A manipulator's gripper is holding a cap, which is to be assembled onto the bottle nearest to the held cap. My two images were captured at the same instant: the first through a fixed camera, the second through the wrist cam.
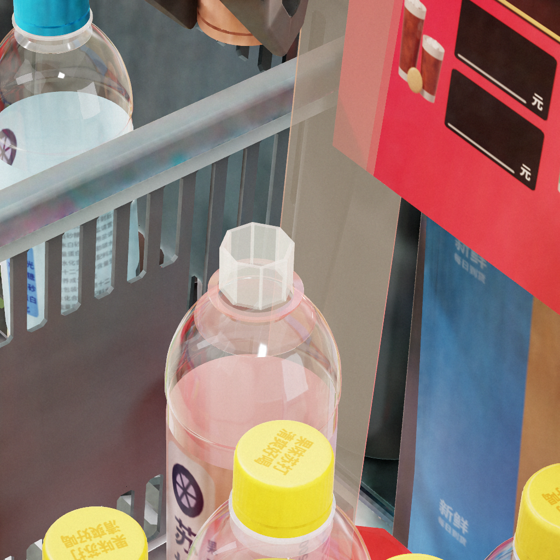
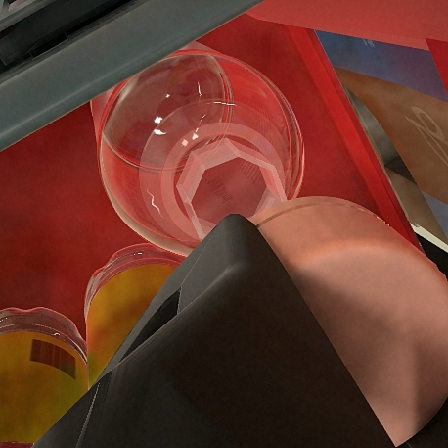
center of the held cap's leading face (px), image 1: (246, 18)
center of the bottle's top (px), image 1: (257, 245)
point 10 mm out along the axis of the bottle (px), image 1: (257, 221)
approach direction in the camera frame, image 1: [-0.03, 0.77, 0.64]
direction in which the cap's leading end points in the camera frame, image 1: [-0.02, 0.77, 0.64]
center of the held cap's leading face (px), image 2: (312, 300)
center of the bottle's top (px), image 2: (237, 202)
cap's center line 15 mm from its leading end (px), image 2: (342, 342)
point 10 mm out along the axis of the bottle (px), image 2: (245, 212)
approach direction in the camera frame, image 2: [-0.29, -0.32, 0.90]
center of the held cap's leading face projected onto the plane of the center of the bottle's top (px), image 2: (218, 176)
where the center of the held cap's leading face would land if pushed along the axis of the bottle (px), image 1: (240, 234)

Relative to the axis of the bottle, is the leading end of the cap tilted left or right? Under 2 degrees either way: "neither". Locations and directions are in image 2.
neither

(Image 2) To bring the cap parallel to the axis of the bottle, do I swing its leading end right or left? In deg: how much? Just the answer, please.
0.5 degrees left

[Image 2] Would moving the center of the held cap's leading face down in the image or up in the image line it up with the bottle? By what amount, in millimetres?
6.4 mm down

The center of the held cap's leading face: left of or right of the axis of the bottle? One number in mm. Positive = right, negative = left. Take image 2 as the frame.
-4.1

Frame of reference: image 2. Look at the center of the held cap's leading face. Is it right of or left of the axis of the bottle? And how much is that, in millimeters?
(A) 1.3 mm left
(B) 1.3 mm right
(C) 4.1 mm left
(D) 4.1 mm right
C
